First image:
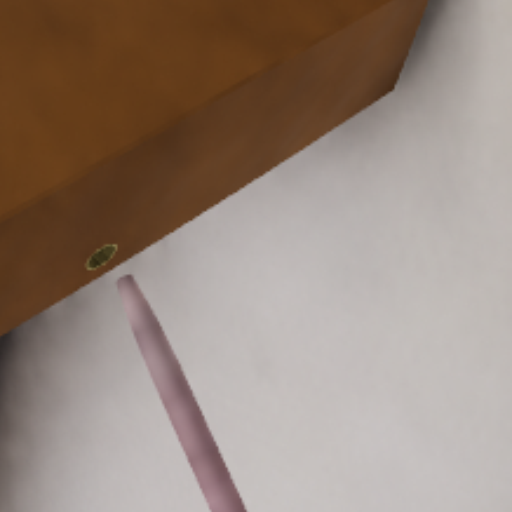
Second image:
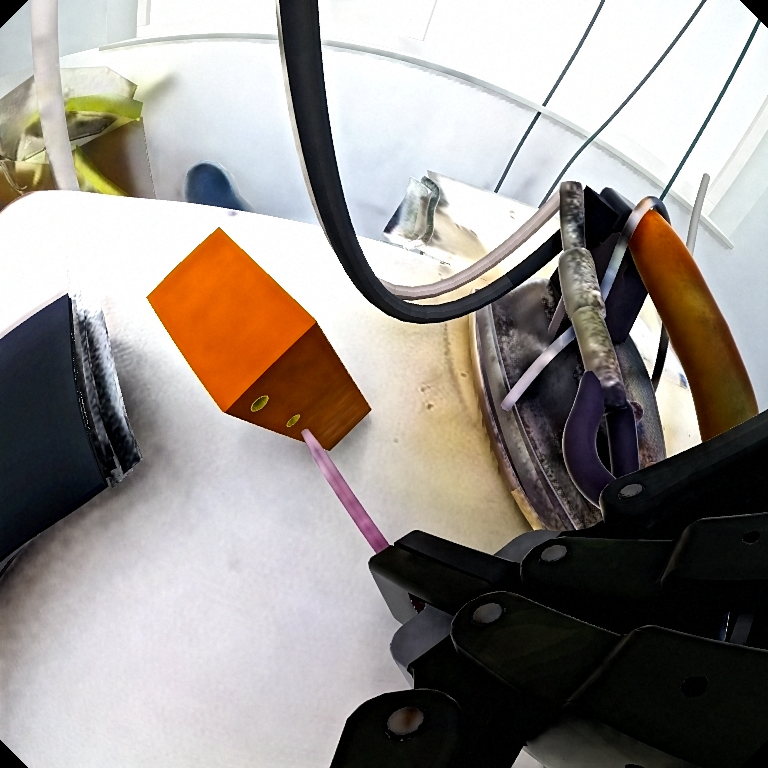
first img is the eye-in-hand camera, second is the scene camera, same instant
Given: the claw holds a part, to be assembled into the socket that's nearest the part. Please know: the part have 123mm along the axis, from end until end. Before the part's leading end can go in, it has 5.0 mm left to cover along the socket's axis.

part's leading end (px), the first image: (124, 278)
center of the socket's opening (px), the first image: (101, 257)
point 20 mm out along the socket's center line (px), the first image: (185, 360)
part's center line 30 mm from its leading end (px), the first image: (210, 471)
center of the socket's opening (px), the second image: (293, 420)
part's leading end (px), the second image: (304, 431)
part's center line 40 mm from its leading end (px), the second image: (377, 541)
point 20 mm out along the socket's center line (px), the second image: (336, 467)
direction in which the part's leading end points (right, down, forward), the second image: [-0.56, -0.69, 0.46]
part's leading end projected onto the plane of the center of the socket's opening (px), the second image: (294, 420)
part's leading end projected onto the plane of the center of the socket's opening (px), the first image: (104, 254)
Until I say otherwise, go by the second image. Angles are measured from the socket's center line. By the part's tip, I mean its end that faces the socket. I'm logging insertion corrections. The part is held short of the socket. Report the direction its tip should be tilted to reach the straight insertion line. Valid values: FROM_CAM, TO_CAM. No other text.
TO_CAM
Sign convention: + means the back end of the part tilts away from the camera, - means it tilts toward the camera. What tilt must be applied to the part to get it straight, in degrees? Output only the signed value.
+11
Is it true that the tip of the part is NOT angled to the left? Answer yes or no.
yes
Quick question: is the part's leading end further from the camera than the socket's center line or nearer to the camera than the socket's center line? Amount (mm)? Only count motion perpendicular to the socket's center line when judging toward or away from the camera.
further, 0.4 mm
